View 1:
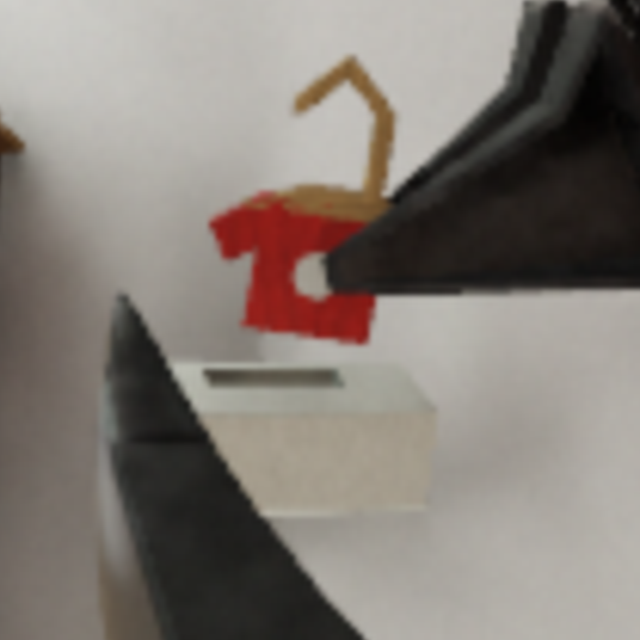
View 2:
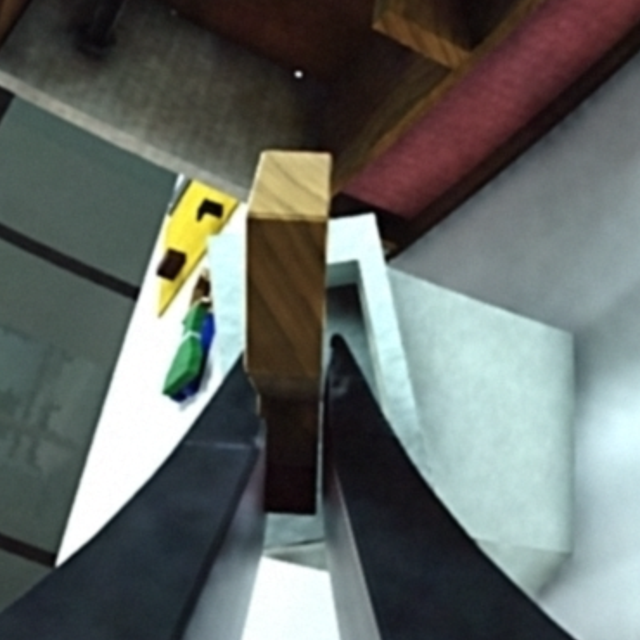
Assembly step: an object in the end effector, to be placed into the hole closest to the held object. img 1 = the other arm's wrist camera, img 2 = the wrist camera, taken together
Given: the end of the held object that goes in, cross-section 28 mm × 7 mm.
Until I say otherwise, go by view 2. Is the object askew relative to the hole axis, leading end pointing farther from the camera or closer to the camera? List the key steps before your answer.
If it were straight, the object would be seen about 16° from end-on
It's seen about 11° from end-on
Its back end leans 16 - 11 = 5° closer to the camera, so its leading end points farther from the camera
=> farther
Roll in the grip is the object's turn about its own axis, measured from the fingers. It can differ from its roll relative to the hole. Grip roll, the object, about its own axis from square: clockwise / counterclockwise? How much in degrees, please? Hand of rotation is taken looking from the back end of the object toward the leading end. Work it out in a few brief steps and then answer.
Across its leading end, its midline runs from (277, 353) to (322, 356)
Square in the fingers, that would run from (277, 354) to (322, 355)
So it's rolled about 1° clockwise
=> 1° clockwise
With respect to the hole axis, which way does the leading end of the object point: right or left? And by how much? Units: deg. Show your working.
Leading end at (300, 354)
50 mm back along its center line: (290, 260)
If it were straight, that would be at (281, 220)
The difference has a component of 8.5 px right
At about 10.26 px/mm, that's 8.5 / 10.26 = 0.8 mm
Its back end leans asin(0.8 / 50) = 1° that way, so its leading end points left
=> 1° left
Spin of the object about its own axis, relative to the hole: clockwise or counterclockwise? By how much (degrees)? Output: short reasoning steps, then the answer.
Across its leading end, its midline runs from (277, 353) to (322, 356)
Matched to the hole, that would run from (277, 358) to (322, 351)
So it's rolled about 12° clockwise
=> 12° clockwise
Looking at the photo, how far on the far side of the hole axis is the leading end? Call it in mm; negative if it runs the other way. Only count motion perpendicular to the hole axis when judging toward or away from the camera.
-5.3
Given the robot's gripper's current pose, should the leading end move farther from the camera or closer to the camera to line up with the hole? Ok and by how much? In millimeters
5.3 mm farther
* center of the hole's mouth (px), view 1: (273, 377)
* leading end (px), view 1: (304, 332)
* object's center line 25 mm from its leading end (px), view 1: (324, 223)
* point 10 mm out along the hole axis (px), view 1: (277, 337)
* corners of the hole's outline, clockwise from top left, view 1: (202, 368), (335, 369), (345, 385), (207, 385)
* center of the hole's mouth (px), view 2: (344, 345)
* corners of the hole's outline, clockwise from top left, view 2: (299, 267), (358, 258), (393, 427), (328, 438)
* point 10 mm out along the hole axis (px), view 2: (345, 328)
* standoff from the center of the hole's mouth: 13.8 mm
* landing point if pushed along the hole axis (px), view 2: (303, 376)
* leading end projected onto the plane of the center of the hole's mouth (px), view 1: (298, 389)
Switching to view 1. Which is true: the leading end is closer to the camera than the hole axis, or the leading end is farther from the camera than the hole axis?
closer
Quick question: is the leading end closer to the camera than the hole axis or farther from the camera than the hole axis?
closer
